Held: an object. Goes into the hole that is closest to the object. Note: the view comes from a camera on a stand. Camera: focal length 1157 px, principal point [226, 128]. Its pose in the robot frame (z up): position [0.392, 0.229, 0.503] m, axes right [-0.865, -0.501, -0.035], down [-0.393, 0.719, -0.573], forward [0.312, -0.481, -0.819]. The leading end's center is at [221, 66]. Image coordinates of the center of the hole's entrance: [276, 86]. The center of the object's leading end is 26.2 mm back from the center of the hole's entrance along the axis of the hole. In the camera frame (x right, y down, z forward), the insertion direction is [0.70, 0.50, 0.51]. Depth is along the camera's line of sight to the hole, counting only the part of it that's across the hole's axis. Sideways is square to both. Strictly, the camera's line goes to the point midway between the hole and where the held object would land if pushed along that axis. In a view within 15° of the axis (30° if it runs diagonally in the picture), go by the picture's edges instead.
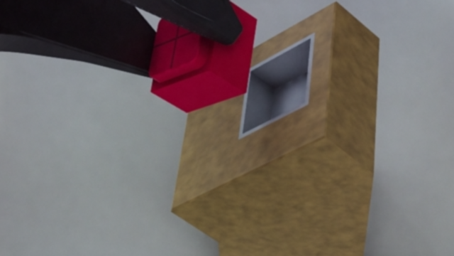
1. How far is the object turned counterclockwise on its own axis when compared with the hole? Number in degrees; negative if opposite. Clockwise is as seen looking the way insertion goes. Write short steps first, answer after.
Across its leading end, its midline runs from [215, 103] to [227, 30]
Matched to the hole, that would run from [220, 101] to [222, 33]
So it's rolled about 9° clockwise
=> -9
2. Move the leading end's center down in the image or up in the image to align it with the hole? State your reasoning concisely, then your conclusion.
Leading end at [221, 66], hole at [276, 86]
Gap along the axis ≈ 26.2 mm
Pushed straight in, it lands at [268, 102]
Its miss has a component of 17.6 px down in the image
Scale that way ≈ 2.56 px/mm
Offset = 17.6 / 2.56 = 6.9 mm
=> up
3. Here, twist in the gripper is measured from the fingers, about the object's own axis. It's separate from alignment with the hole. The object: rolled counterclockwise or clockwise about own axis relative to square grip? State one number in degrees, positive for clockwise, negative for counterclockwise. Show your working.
Across its leading end, its midline runs from [215, 103] to [227, 30]
Square in the fingers, that would run from [221, 101] to [222, 33]
So it's rolled about 10° clockwise
=> +10
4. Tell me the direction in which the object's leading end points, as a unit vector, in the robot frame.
[-0.57, -0.35, -0.75]
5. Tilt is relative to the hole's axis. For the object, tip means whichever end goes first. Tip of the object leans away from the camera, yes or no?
Yes
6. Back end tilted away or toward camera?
toward
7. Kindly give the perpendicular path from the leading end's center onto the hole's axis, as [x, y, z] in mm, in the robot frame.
[0.4, -7.1, 2.0]
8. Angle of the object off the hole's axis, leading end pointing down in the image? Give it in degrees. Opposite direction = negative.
-4
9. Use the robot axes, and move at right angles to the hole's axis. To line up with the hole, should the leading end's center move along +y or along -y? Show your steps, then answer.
Move down in the image ≈ -6.9 mm, along [0.23, 0.85, -0.47]
Move farther from the camera ≈ 2.6 mm, along [0.74, -0.47, -0.49]
y: -6.9 × 0.85 + 2.6 × -0.47 = -7.1 mm
=> -y
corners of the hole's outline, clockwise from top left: [250, 71], [310, 37], [304, 102], [242, 134]
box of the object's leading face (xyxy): [186, 19, 257, 113]
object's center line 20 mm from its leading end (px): [184, 43]
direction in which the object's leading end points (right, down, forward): [0.69, 0.40, 0.60]
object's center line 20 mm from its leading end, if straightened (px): [184, 38]
